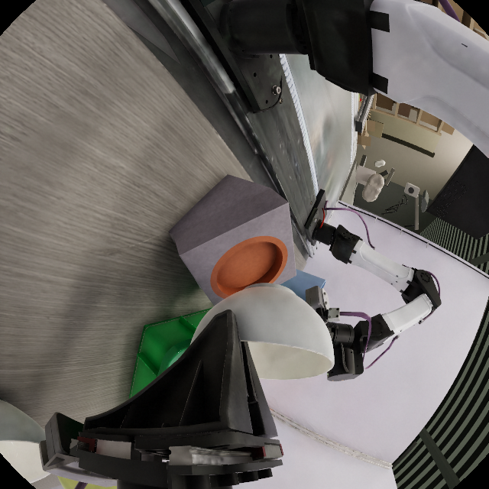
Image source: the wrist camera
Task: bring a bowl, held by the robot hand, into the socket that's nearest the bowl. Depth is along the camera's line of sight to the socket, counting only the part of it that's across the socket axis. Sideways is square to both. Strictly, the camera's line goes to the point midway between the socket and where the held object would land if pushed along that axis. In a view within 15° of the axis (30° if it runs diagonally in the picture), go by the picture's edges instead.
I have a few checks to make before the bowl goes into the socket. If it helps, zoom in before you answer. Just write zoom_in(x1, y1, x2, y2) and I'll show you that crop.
zoom_in(180, 230, 360, 410)
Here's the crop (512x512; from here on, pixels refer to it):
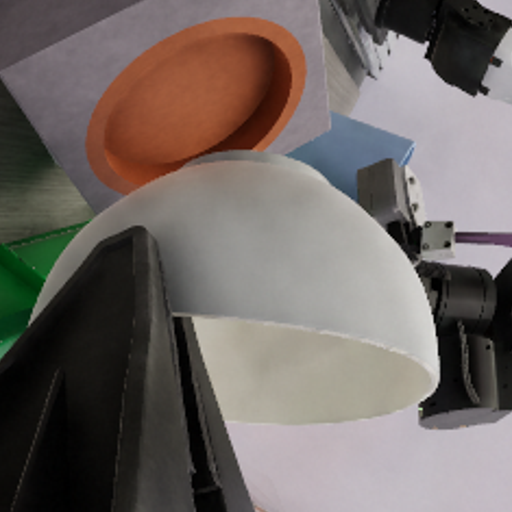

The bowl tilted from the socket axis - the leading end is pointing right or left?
Right

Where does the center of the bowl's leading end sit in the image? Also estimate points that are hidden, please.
(252, 195)

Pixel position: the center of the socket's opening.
(202, 117)

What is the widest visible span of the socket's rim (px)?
207

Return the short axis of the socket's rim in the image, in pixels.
127

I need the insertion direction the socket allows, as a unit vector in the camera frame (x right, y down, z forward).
[-0.41, -0.59, 0.70]

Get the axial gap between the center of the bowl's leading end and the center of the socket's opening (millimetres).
40.5

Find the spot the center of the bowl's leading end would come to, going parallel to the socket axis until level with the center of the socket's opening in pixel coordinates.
(202, 117)
